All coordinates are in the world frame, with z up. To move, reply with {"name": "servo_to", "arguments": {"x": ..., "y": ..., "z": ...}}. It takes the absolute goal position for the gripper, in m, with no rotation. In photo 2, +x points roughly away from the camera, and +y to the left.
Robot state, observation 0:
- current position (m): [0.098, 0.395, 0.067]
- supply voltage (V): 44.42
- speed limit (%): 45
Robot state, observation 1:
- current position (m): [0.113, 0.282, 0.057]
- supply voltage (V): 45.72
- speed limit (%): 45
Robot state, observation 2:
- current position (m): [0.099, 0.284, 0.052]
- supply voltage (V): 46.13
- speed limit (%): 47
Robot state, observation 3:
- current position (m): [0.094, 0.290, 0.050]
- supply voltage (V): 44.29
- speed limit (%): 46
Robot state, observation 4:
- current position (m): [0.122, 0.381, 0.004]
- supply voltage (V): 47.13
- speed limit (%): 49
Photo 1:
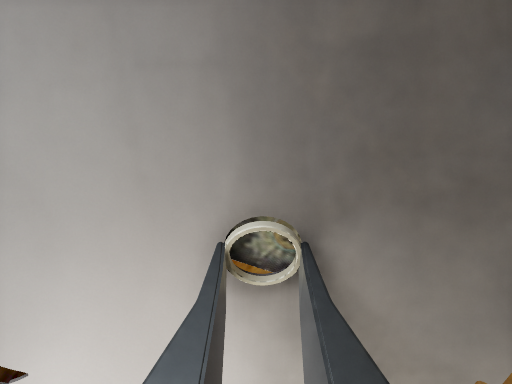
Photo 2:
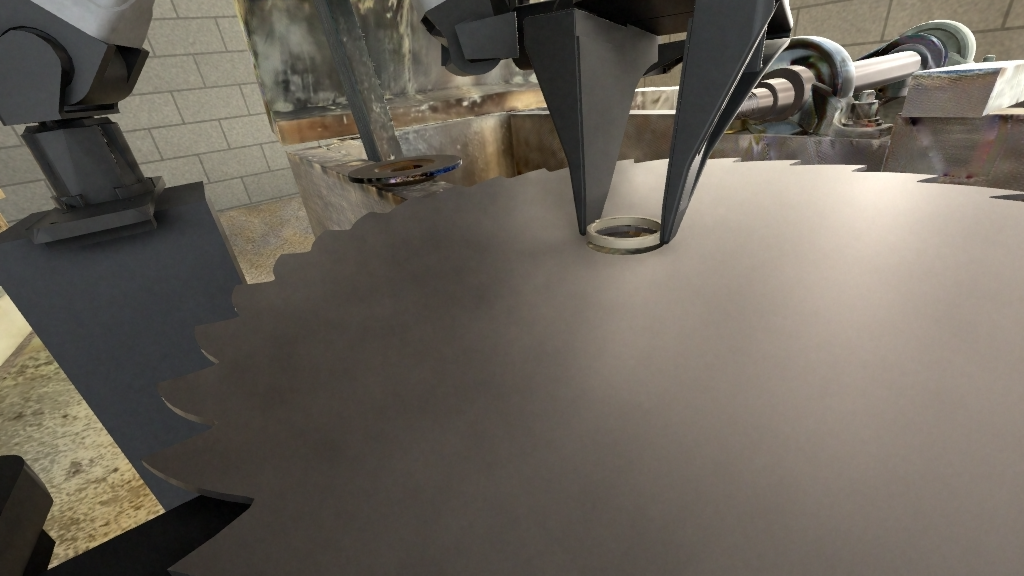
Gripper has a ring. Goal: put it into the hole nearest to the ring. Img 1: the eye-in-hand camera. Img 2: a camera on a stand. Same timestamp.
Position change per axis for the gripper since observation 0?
[0.024, -0.014, -0.063]

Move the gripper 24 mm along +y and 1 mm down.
{"name": "servo_to", "arguments": {"x": 0.122, "y": 0.405, "z": 0.003}}

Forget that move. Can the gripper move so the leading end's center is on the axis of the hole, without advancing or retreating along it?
{"name": "servo_to", "arguments": {"x": 0.122, "y": 0.381, "z": 0.004}}
